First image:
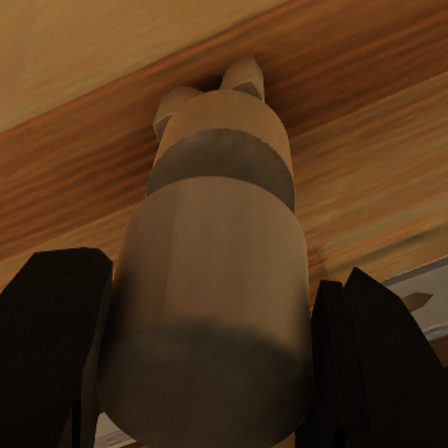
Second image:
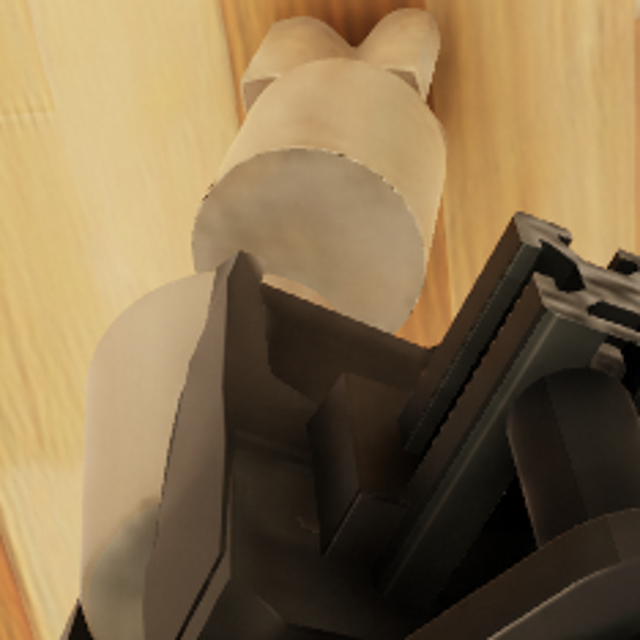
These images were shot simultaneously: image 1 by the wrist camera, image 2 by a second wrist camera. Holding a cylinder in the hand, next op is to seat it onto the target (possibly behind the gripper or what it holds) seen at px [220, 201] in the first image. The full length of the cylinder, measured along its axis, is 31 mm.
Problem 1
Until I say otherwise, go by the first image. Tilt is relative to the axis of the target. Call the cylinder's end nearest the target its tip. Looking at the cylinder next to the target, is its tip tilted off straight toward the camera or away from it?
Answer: Its tip is tilted off toward the camera.
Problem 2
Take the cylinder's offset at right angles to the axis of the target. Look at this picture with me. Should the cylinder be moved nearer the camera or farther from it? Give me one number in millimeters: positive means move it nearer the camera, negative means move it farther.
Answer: -3.3 mm
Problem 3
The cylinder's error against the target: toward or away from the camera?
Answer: Toward
